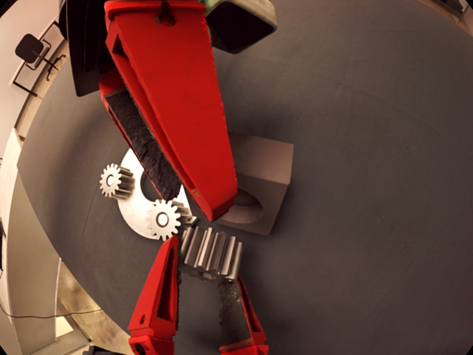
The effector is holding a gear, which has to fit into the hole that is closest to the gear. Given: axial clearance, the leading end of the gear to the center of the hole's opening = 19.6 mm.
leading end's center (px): x=213, y=241
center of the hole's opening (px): x=229, y=205
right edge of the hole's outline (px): x=262, y=217
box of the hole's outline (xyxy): [197, 183, 263, 223]
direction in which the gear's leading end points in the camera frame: [0.19, -0.72, 0.66]
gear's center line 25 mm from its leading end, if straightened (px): x=201, y=274
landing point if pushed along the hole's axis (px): x=221, y=217

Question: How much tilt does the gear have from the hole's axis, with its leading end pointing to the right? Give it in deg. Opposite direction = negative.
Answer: -3

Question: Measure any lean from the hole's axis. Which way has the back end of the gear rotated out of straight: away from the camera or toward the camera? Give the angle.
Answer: Toward the camera, 4°

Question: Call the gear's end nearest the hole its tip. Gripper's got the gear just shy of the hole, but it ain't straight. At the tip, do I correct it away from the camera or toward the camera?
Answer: Toward

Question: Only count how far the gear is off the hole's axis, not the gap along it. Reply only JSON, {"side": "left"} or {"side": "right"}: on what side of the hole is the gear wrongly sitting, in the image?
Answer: {"side": "left"}

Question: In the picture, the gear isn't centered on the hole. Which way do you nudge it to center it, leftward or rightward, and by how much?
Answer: Rightward, 2.4 mm

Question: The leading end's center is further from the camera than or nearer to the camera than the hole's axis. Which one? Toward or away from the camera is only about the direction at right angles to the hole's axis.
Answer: further

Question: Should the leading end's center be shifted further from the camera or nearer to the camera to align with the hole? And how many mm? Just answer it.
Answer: nearer, 20.3 mm
